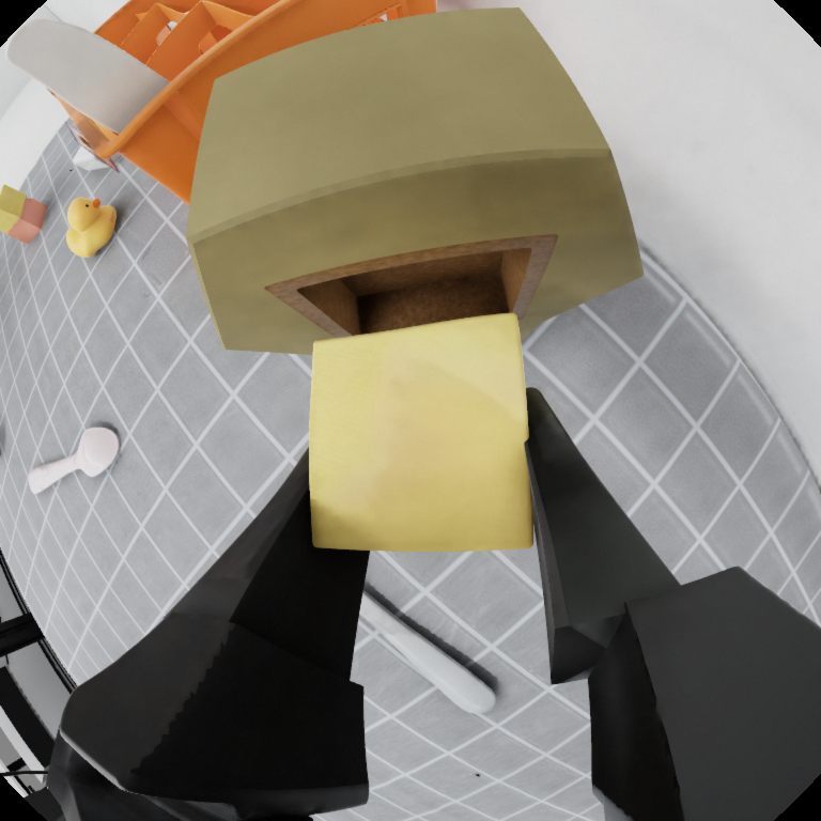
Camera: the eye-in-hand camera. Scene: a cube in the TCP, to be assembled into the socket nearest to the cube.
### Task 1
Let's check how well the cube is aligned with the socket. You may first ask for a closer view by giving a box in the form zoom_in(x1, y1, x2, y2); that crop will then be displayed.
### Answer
zoom_in(220, 190, 650, 620)
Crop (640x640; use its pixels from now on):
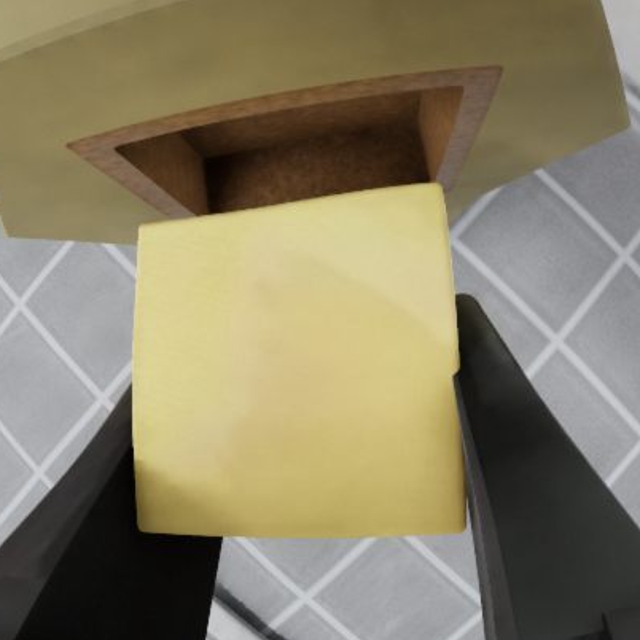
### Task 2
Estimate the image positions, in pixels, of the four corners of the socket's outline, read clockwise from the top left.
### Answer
[110, 148], [474, 79], [431, 188], [209, 227]
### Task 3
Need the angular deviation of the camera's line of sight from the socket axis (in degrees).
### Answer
70.7°
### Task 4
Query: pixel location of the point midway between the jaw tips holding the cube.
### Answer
[327, 367]
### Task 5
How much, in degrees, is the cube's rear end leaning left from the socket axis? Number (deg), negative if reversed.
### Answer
+5.6
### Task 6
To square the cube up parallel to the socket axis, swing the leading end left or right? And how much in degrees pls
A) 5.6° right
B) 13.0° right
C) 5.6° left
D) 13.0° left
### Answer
C
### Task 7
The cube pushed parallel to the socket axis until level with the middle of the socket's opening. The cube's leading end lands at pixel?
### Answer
[305, 169]
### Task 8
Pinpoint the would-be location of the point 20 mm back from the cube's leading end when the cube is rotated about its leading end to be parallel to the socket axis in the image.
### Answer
[341, 398]
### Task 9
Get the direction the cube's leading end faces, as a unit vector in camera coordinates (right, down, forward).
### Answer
[-0.03, -0.98, 0.20]
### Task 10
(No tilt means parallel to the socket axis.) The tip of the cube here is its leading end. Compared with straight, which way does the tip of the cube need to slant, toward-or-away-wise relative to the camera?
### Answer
Toward the camera
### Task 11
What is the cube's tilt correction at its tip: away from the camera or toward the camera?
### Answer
The tip needs 8.5° toward the camera.
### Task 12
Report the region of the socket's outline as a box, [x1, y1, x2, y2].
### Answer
[110, 79, 474, 227]
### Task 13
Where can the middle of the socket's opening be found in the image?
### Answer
[308, 168]
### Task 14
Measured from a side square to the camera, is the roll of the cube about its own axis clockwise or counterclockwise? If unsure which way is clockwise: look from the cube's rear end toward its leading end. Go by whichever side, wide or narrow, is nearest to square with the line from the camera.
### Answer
Counterclockwise
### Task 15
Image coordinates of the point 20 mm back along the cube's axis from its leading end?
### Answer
[325, 400]
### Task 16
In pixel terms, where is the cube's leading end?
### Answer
[318, 249]
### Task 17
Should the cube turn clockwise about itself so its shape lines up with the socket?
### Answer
Yes
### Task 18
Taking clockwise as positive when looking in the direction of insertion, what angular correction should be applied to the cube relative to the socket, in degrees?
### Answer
7.2°
